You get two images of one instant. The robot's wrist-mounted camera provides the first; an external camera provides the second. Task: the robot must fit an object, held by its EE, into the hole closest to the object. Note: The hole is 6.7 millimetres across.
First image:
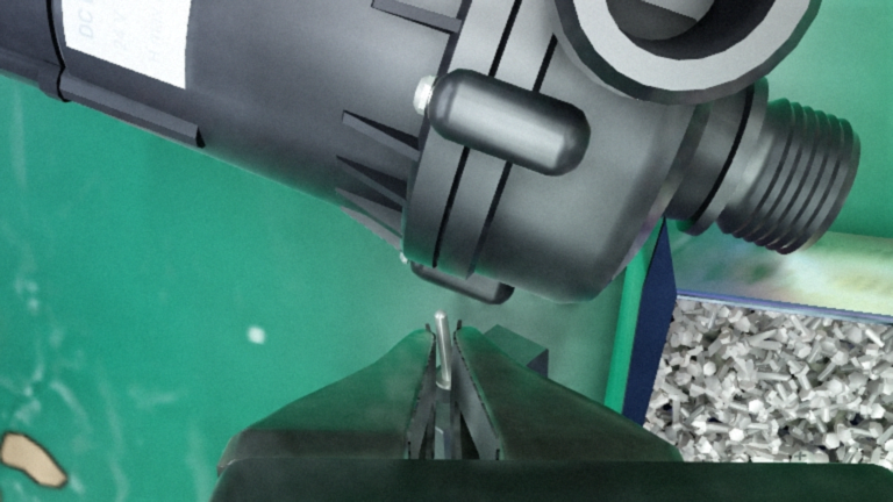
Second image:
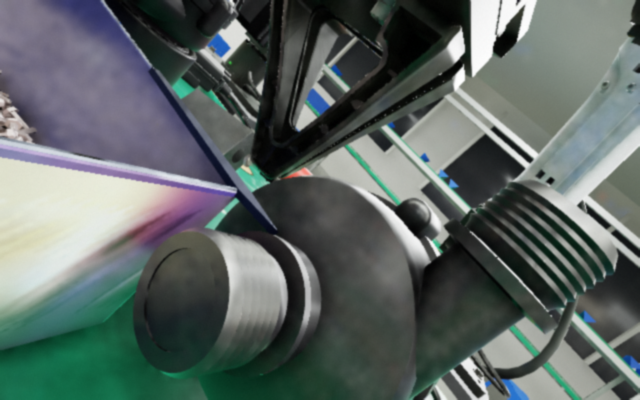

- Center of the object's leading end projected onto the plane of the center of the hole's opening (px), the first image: (451, 397)
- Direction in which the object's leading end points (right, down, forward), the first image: [0.11, 0.84, 0.53]
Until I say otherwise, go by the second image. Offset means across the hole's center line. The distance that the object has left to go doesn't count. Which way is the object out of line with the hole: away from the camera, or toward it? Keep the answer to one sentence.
It is out of line toward the camera.
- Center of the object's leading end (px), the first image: (450, 384)
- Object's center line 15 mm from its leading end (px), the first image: (442, 329)
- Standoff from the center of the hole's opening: 4 mm
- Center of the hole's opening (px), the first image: (448, 392)
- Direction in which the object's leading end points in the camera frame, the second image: [-0.80, -0.57, 0.19]
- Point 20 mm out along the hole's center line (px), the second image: (274, 185)
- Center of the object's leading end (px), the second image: (245, 158)
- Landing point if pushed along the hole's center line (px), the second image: (239, 152)
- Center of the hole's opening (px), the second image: (238, 155)
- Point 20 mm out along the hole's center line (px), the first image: (444, 318)
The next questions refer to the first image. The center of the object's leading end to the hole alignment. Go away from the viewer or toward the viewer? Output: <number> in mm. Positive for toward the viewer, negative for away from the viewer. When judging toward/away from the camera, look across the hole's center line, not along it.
-2
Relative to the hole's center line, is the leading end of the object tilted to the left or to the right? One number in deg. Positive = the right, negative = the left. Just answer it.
3
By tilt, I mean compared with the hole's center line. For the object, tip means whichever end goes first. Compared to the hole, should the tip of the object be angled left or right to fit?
Left.
